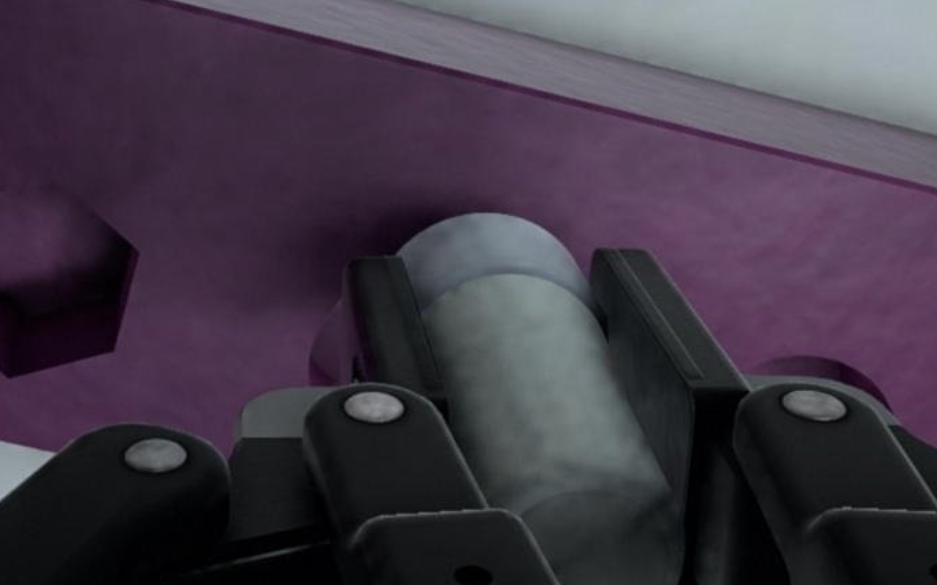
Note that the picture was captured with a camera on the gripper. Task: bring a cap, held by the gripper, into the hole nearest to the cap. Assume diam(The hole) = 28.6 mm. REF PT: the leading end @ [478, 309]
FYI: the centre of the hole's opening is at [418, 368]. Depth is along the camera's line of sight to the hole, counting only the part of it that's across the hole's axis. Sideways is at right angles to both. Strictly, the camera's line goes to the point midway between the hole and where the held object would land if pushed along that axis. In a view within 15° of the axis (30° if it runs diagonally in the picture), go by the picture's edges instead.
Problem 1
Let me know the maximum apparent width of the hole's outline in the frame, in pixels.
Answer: 221 px

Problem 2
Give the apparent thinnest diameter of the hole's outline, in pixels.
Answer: 196 px

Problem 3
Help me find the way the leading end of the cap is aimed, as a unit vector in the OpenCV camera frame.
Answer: [0.00, -0.32, 0.95]

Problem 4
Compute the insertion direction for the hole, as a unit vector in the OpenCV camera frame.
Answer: [-0.01, -0.31, 0.95]

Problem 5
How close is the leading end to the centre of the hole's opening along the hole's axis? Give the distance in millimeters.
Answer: 13.9 mm

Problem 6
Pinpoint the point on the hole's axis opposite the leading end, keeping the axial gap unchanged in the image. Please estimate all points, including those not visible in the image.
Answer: [434, 421]

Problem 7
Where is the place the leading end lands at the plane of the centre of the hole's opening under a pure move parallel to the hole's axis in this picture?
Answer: [458, 263]

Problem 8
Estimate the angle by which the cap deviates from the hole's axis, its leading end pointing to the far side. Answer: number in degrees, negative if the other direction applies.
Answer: 0

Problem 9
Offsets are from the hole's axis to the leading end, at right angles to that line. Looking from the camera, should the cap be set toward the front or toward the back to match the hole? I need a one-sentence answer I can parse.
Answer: It should be set toward the back.

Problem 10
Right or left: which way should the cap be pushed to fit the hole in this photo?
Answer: It should be pushed to the left.
